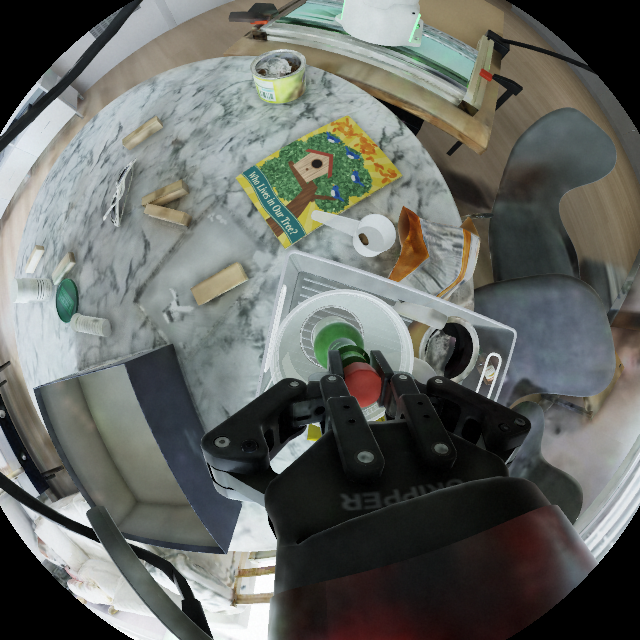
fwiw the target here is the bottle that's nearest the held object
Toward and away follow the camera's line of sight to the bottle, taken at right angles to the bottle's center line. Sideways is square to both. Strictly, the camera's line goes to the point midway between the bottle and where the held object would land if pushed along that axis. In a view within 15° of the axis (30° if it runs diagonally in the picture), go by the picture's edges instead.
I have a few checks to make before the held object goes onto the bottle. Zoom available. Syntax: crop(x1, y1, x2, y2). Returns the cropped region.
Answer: crop(290, 330, 390, 430)
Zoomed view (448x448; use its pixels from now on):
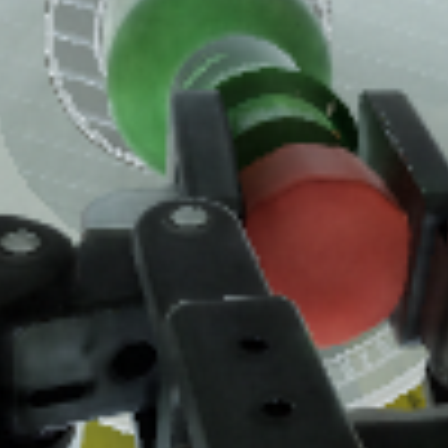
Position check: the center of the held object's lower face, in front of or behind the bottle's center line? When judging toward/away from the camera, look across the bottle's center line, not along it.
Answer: behind
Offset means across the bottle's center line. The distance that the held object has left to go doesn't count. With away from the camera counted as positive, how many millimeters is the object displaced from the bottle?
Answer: 5.1 mm
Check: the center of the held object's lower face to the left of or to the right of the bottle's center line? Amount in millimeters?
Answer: right, 0.1 mm
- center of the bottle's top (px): (284, 190)
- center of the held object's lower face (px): (303, 225)
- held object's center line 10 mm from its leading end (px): (318, 253)
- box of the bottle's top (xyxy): [210, 117, 358, 260]
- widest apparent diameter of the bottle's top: 150 px
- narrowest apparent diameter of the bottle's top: 141 px
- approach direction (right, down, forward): [-0.02, -0.08, 1.00]
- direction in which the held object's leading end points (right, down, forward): [-0.04, -0.13, 0.99]
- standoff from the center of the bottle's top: 2.0 mm
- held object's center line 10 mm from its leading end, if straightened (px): (316, 250)
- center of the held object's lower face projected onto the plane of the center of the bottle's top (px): (301, 220)
